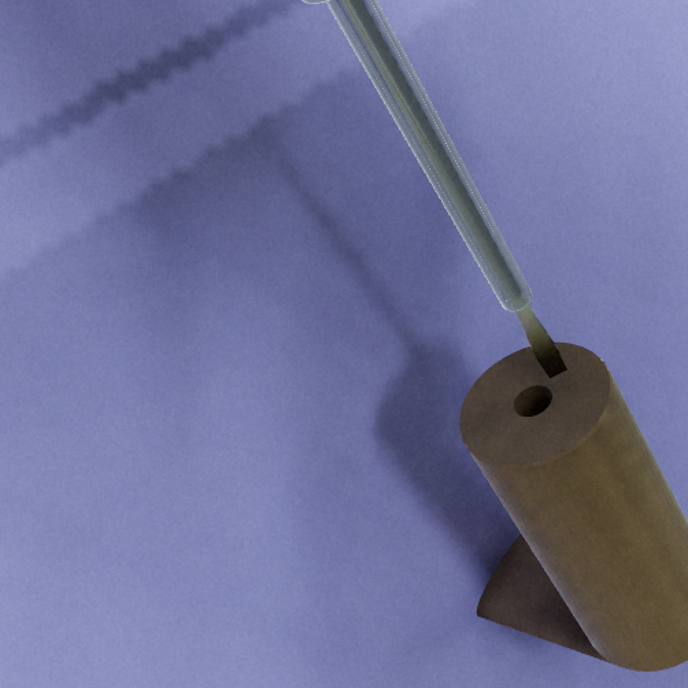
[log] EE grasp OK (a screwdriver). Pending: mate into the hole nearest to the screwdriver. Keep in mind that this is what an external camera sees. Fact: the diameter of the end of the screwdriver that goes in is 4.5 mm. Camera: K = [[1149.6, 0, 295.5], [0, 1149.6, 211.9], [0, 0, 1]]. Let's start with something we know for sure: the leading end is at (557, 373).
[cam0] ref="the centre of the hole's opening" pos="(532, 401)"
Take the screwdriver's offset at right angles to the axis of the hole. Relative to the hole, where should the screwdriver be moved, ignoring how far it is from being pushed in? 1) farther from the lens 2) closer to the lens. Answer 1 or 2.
2
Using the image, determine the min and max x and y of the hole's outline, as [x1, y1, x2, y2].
[513, 385, 552, 416]
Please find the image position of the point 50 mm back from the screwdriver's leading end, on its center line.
(402, 92)
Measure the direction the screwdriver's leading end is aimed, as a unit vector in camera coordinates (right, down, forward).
[0.48, 0.74, 0.48]
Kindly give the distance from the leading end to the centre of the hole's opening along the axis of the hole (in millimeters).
2 mm
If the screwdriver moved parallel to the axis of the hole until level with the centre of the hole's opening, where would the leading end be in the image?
(562, 381)
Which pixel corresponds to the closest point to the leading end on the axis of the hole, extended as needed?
(527, 392)
